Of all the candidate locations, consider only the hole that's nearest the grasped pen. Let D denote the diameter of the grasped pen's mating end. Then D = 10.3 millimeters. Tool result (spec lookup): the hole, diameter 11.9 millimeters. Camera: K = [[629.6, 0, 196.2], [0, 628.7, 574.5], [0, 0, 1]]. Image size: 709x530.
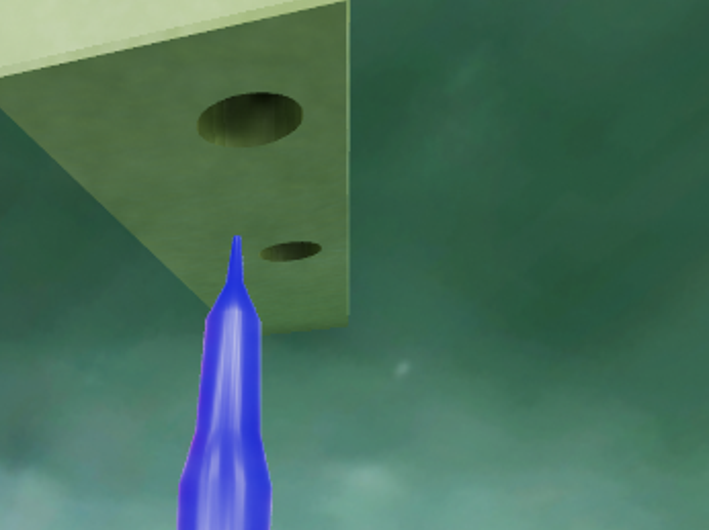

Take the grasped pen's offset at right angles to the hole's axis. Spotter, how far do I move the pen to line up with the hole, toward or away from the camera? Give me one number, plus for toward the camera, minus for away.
-4.9 mm
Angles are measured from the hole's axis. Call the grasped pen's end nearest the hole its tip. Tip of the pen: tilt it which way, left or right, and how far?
5° to the left
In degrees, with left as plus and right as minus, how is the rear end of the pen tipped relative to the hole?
+5°
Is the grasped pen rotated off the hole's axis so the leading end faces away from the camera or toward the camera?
Away
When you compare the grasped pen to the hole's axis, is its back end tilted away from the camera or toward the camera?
Toward
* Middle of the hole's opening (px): [249, 122]
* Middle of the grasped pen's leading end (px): [237, 237]
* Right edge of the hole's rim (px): [303, 116]
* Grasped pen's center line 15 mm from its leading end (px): [230, 377]
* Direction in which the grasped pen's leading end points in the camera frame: [0.05, -1.00, -0.04]
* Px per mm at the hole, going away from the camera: 4.5
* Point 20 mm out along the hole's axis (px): [256, 312]
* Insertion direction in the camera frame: [-0.06, -0.98, -0.20]
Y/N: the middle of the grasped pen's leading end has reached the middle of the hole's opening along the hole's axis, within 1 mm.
No
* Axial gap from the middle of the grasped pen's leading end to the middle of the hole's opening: 13.2 mm
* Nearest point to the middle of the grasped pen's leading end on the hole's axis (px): [254, 249]
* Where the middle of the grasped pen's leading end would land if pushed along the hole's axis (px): [231, 100]
